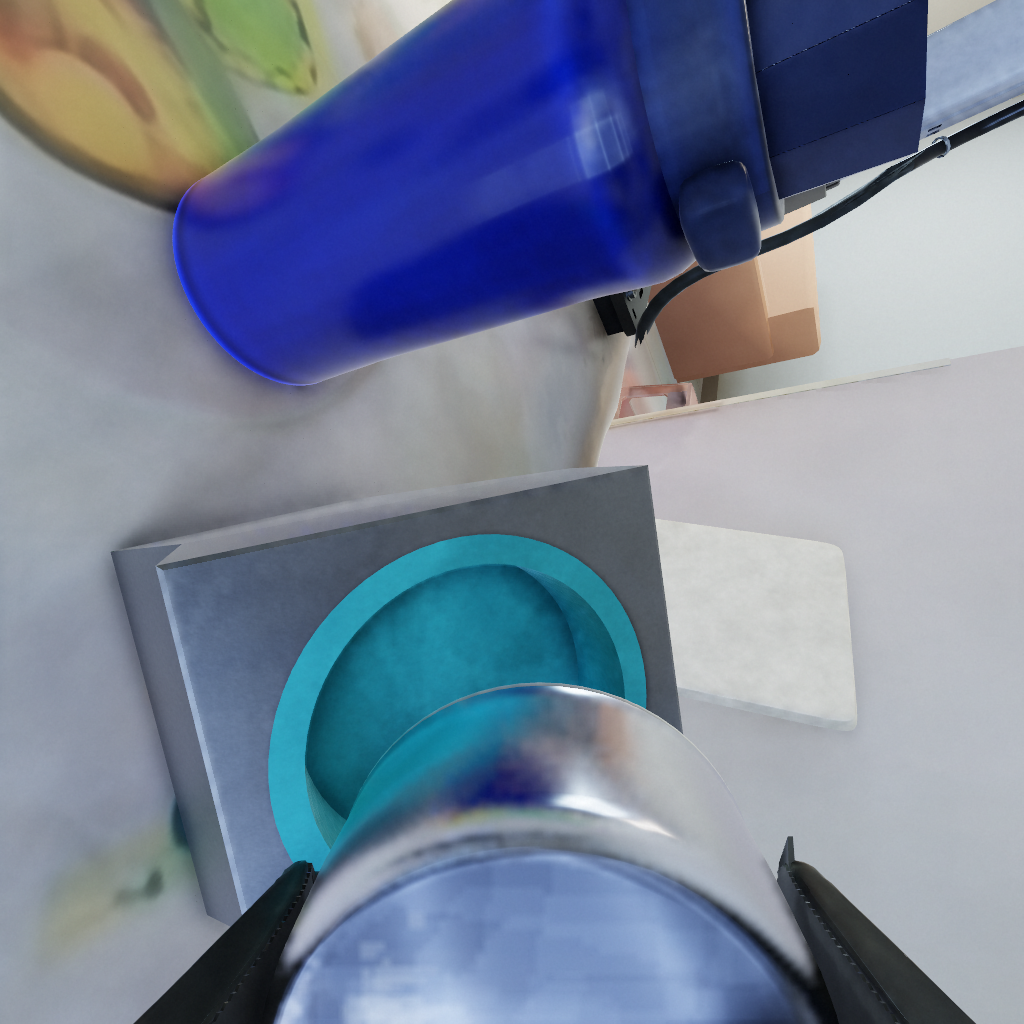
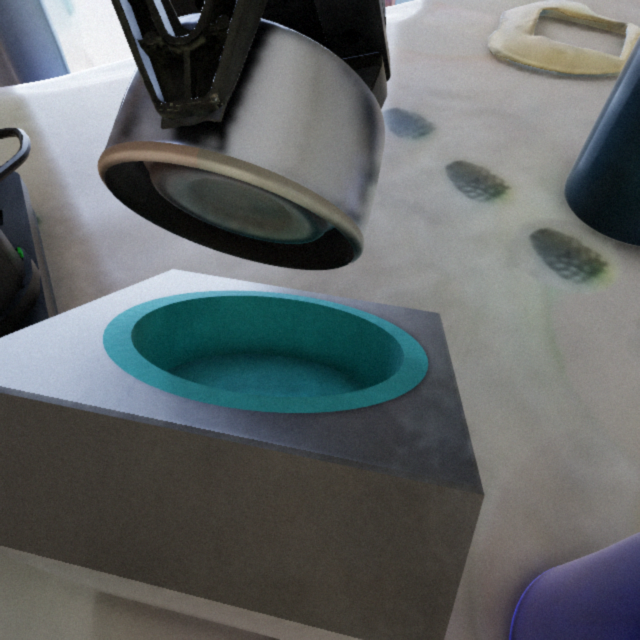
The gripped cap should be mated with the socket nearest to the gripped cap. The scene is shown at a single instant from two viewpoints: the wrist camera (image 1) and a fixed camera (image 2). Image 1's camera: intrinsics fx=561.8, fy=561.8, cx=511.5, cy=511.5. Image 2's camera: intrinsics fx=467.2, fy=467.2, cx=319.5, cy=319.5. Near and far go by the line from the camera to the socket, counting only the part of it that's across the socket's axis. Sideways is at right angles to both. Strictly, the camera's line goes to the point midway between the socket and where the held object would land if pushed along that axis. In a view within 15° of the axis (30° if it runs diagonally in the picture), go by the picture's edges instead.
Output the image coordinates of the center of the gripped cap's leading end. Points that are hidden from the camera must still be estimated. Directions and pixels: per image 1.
(544, 875)
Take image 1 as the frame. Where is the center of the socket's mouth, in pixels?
(484, 732)
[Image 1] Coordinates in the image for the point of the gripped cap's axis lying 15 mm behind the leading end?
(544, 949)
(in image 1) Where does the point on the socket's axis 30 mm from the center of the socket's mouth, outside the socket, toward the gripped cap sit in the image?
(550, 804)
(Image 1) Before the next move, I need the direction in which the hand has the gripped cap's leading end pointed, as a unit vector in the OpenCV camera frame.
[0.05, -0.07, 1.00]
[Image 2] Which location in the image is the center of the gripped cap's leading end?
(234, 227)
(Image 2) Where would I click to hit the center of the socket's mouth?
(272, 333)
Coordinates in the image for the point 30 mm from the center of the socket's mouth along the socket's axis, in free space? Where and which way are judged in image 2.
(283, 225)
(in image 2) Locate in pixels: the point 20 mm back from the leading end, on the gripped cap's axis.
(253, 159)
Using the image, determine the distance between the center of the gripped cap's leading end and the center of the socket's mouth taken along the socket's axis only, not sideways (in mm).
27.3
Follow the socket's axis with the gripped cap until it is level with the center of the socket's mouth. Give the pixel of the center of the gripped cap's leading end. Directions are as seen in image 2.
(227, 322)
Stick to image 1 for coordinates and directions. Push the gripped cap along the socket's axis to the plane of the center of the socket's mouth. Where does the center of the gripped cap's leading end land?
(485, 795)
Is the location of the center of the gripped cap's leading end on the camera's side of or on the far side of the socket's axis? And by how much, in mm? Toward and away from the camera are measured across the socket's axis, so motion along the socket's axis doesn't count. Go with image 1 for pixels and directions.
11.7 mm to the far side
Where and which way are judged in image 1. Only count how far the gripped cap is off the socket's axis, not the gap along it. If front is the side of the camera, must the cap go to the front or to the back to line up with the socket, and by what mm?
To the front, 11.7 mm.
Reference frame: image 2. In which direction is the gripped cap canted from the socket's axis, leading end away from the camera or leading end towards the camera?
towards
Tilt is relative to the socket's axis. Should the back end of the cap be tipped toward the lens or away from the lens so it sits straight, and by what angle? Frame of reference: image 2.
Toward the lens, 25.3°
